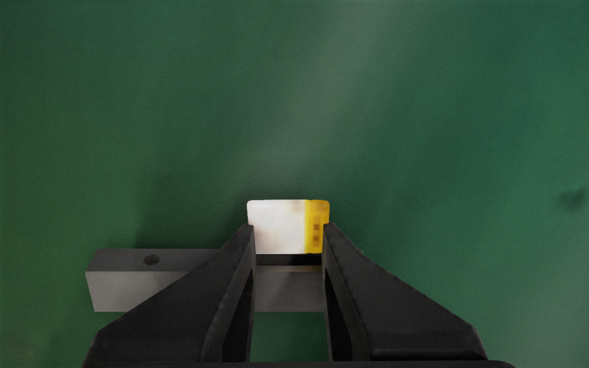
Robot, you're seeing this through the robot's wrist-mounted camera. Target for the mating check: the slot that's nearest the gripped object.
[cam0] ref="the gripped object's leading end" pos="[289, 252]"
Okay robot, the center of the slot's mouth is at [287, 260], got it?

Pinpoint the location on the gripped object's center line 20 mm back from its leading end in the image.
[288, 206]
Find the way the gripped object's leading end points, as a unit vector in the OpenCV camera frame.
[0.01, 0.75, 0.67]
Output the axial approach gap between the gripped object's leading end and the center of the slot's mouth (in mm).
3.0 mm
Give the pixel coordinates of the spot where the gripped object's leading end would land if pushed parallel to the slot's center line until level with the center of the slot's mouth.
[289, 259]
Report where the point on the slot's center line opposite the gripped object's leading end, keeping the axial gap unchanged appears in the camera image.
[287, 252]
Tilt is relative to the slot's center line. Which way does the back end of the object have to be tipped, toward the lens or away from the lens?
Away from the lens
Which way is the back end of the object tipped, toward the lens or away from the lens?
Toward the lens
